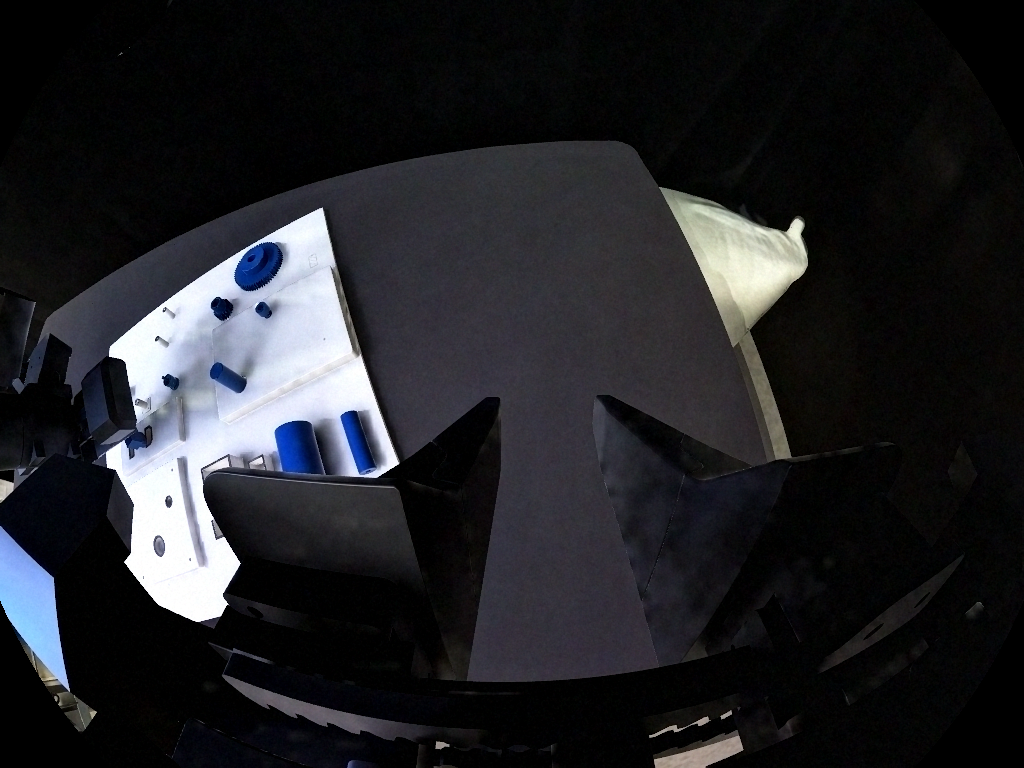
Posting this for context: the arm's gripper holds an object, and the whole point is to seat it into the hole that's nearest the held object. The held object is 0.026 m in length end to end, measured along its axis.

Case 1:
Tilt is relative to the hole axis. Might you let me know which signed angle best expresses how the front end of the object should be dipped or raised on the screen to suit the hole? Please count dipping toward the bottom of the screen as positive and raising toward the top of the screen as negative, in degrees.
+6°

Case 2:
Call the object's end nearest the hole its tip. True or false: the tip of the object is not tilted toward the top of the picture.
False

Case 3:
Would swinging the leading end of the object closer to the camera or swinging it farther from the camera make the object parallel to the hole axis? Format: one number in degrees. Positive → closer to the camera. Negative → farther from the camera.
+4

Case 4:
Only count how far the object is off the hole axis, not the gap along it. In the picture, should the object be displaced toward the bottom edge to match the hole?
No
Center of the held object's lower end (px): [143, 439]
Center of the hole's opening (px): [148, 435]
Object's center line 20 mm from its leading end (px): [130, 437]
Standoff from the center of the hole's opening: 5 mm
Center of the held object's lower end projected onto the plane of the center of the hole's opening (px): [146, 440]
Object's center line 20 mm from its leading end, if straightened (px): [130, 434]
